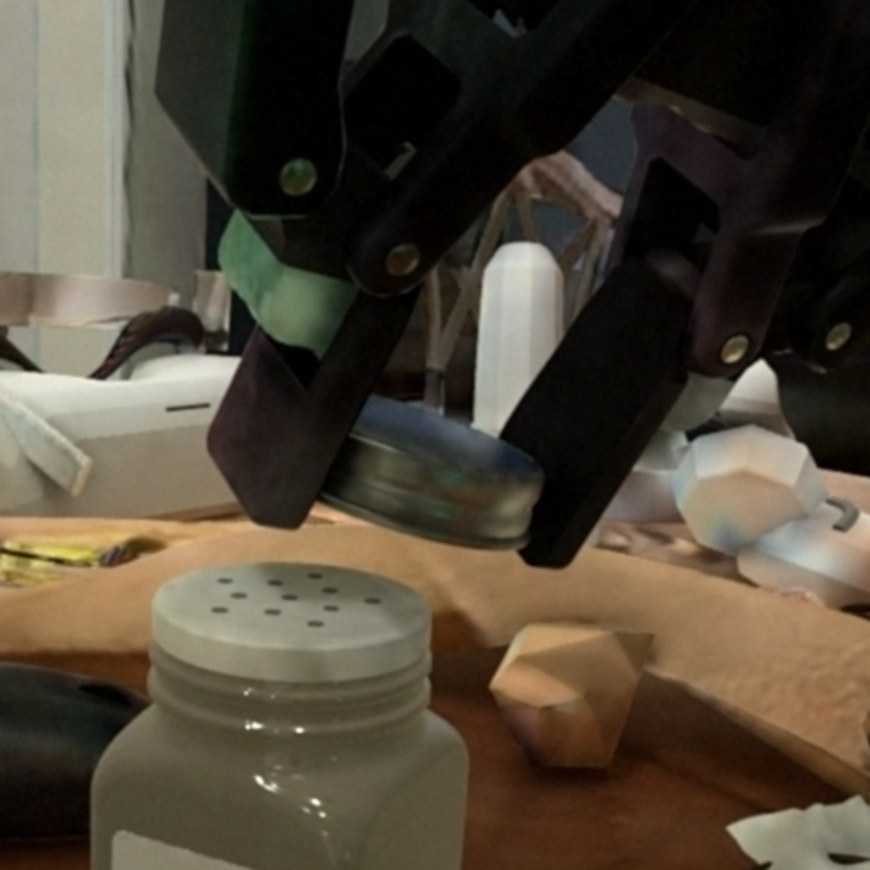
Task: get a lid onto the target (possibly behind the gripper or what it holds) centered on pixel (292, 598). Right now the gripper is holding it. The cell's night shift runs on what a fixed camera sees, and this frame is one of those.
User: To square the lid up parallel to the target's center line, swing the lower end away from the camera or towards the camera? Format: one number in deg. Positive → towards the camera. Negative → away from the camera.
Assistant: -1
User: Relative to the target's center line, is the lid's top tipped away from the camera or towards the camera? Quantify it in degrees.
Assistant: 1 degree away
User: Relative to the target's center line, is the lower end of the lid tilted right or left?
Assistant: Left
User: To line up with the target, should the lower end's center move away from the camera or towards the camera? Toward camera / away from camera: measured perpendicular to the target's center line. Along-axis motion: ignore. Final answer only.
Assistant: Towards
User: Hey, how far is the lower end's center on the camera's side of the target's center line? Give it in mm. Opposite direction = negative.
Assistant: -22
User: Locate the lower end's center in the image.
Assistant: [387, 496]
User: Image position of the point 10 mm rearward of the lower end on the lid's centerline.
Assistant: [408, 434]
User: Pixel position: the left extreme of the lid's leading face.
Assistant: [246, 452]
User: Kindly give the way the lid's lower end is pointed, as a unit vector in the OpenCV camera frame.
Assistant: [-0.30, 0.93, 0.23]
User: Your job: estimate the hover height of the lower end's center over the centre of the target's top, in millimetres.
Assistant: 10
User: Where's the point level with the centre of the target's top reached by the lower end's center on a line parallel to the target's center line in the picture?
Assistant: [383, 560]
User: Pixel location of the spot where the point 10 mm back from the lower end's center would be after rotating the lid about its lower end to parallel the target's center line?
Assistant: [391, 431]
